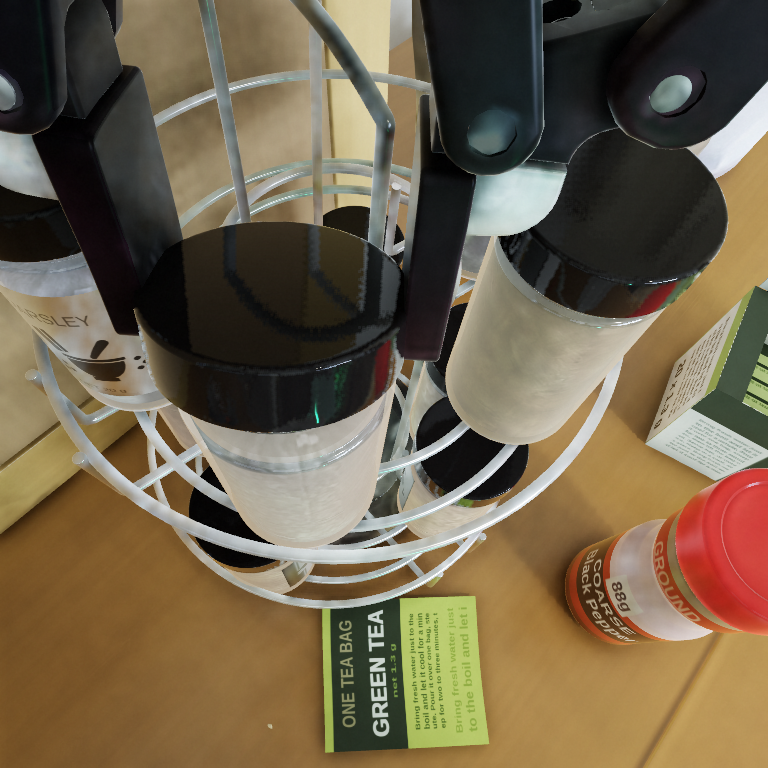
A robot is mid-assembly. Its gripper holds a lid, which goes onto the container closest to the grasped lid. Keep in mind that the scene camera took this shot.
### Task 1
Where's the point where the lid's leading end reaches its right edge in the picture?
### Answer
[401, 333]

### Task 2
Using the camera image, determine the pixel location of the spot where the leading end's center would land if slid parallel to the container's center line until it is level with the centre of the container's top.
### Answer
[283, 368]

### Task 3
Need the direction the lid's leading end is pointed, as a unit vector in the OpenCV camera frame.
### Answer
[-0.08, 0.75, 0.66]

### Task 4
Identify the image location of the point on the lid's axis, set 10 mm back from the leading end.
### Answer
[277, 294]

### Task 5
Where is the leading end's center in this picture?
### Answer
[279, 342]

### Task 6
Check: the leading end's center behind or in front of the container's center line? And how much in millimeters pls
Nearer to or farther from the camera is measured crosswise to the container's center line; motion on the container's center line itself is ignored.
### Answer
0.8 mm in front

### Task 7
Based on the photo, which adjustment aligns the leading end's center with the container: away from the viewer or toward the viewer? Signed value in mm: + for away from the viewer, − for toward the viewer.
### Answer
0.8

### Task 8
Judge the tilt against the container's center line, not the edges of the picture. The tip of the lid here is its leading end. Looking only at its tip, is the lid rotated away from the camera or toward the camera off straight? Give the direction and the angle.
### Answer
Toward the camera, 22°

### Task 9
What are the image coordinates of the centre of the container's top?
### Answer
[285, 364]
